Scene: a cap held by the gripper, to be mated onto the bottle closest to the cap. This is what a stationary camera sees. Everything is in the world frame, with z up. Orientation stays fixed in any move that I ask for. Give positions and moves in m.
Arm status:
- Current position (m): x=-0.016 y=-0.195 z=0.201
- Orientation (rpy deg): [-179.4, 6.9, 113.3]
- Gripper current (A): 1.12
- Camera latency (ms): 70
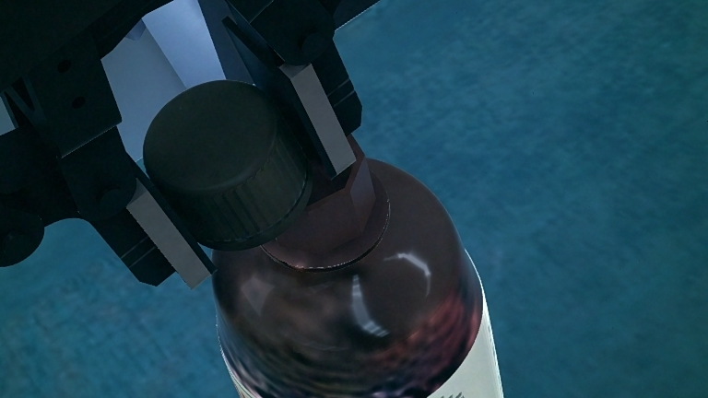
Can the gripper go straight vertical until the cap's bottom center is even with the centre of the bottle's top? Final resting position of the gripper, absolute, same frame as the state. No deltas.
x=-0.016 y=-0.195 z=0.197
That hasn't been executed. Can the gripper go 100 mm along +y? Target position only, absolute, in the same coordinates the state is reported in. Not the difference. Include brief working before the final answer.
Now at x=-0.016 y=-0.195 z=0.201
Move by x=0.000 y=0.100 z=0.000
x: -0.016 + 0.000 = -0.016
y: -0.195 + 0.100 = -0.095
z: 0.201 + 0.000 = 0.201
Answer: x=-0.016 y=-0.095 z=0.201
